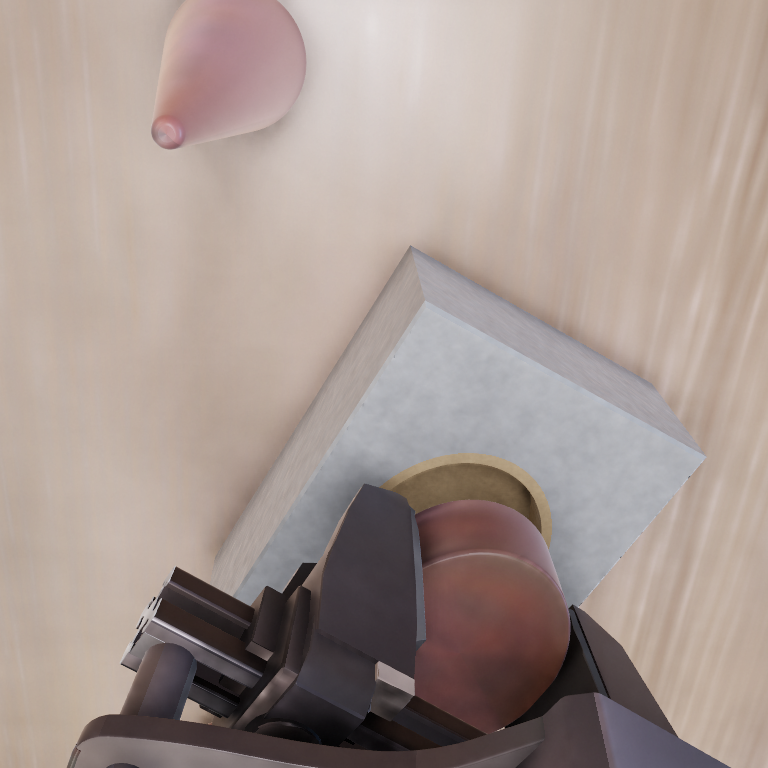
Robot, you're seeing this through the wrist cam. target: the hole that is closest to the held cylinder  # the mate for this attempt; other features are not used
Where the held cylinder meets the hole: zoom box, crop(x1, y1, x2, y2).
crop(240, 350, 610, 720)
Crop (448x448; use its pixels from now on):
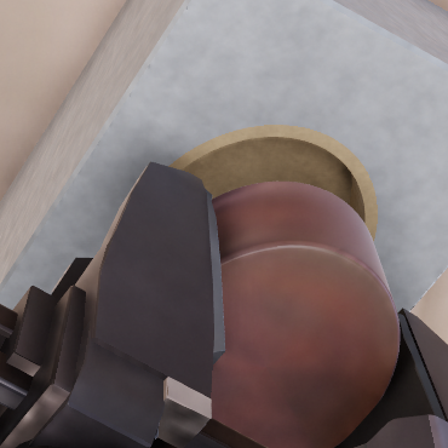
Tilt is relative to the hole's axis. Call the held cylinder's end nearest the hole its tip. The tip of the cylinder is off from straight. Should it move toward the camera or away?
toward
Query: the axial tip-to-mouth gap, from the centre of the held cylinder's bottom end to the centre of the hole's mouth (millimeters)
11.6 mm
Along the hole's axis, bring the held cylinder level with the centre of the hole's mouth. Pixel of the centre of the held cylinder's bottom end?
(247, 247)
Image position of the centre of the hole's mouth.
(247, 245)
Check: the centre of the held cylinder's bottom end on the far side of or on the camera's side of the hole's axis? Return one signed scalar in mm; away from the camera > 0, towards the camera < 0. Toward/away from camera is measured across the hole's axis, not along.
0.4
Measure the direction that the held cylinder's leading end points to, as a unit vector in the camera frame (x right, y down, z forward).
[-0.01, -0.36, 0.93]
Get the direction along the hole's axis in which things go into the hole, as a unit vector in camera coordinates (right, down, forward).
[-0.05, -0.44, 0.90]
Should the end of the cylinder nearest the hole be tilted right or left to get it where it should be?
left
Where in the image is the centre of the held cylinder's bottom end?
(256, 294)
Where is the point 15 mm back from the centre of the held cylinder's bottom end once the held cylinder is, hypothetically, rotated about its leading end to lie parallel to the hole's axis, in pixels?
(269, 363)
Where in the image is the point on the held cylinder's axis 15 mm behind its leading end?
(264, 356)
